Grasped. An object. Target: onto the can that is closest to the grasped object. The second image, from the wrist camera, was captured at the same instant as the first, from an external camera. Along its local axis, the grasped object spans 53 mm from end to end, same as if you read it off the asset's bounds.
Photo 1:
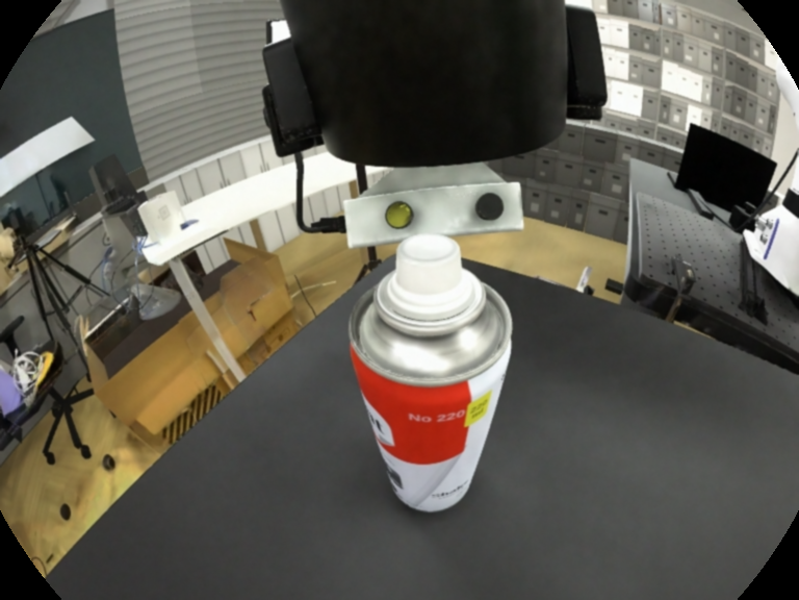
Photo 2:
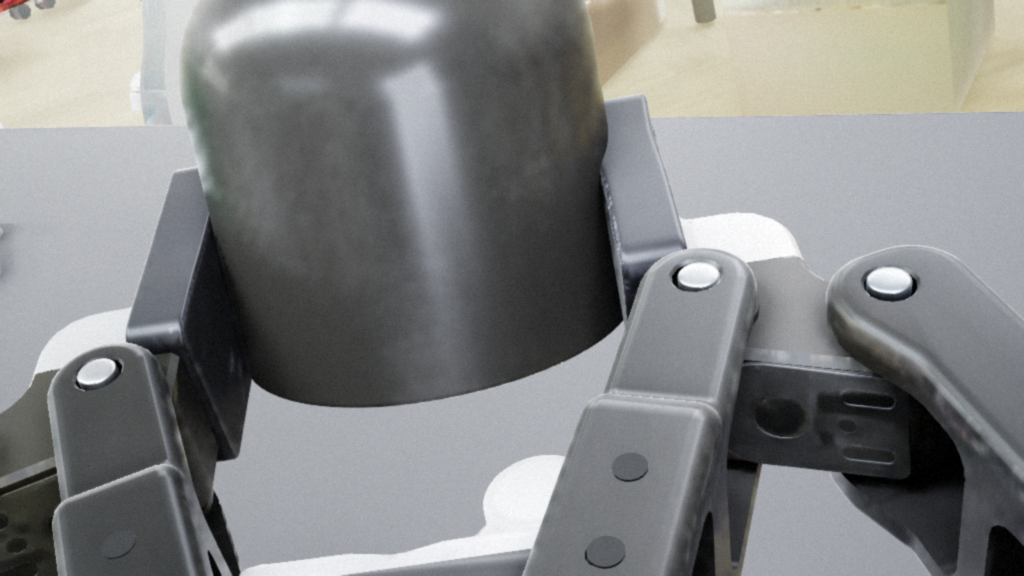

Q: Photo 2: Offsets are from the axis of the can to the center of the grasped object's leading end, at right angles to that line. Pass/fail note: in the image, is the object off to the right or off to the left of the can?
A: Off to the left
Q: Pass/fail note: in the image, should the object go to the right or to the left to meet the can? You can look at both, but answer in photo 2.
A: To the right
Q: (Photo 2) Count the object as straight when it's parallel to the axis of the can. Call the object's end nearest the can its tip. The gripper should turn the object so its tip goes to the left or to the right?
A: So the tip goes to the right.
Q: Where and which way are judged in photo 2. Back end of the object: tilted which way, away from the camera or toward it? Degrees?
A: Away from the camera, 11°
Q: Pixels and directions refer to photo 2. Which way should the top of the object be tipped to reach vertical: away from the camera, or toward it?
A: toward
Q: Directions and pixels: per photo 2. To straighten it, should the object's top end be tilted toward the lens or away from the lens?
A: Toward the lens, 11 degrees.
